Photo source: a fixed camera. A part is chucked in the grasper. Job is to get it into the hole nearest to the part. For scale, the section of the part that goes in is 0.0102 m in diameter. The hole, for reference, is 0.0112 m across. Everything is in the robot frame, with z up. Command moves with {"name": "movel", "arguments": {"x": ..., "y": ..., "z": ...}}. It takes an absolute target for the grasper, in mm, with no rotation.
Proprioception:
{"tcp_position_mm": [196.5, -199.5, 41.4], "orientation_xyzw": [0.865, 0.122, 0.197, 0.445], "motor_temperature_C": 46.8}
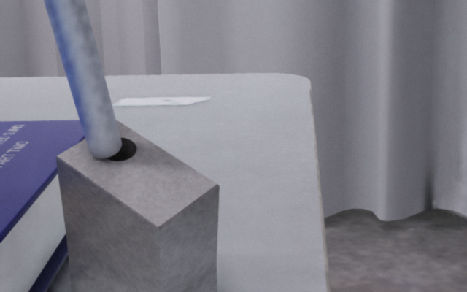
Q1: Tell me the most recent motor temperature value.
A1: 46.8 C
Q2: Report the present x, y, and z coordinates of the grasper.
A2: [196.5, -199.5, 41.4]
